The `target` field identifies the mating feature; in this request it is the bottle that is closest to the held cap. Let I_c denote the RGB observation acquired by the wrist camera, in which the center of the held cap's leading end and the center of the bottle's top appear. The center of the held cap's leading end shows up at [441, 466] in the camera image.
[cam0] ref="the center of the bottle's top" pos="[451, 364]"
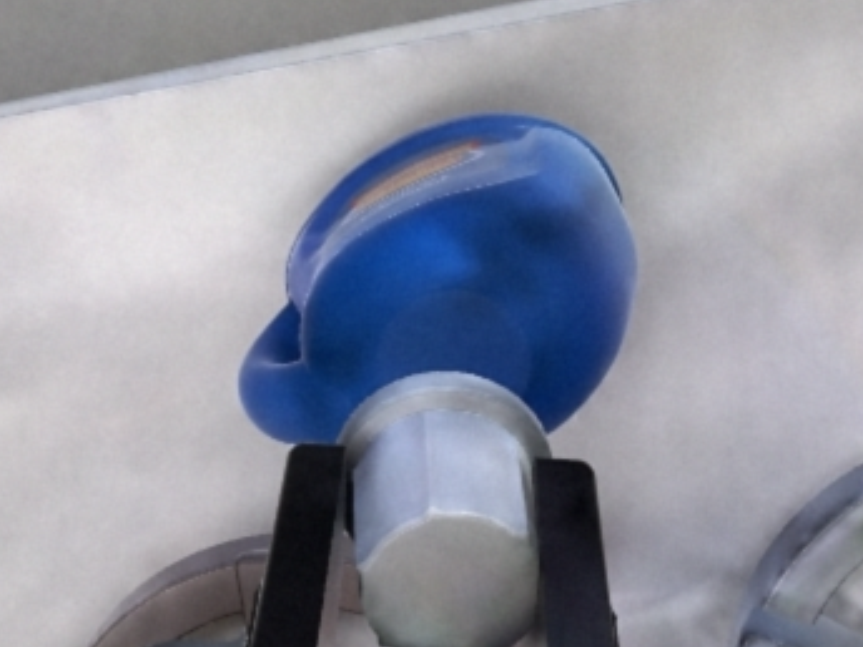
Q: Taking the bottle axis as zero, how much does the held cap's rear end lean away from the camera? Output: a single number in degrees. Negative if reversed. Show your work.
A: Leading end at [441, 466]
20 mm back along its center line: [450, 570]
If it were straight, that would be at [435, 540]
The difference has a component of 29.9 px farther from the camera
At about 8.94 px/mm, that's 29.9 / 8.94 = 3.3 mm
Its rear end leans asin(3.3 / 20) = 9° that way, so its leading end points closer to the camera
Answer: 9
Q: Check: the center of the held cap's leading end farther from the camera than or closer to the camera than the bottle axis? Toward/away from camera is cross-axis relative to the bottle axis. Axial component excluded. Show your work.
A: Leading end at [441, 466], bottle at [451, 364]
Gap along the axis ≈ 35.5 mm
Pushed straight on, it lands at [449, 374]
Its miss has a component of 10.5 px farther from the camera
Scale that way ≈ 6.49 px/mm
Offset = 10.5 / 6.49 = 1.6 mm
Answer: farther
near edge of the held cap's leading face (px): [452, 369]
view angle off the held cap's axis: 32°
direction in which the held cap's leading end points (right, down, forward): [-0.02, -0.36, 0.93]
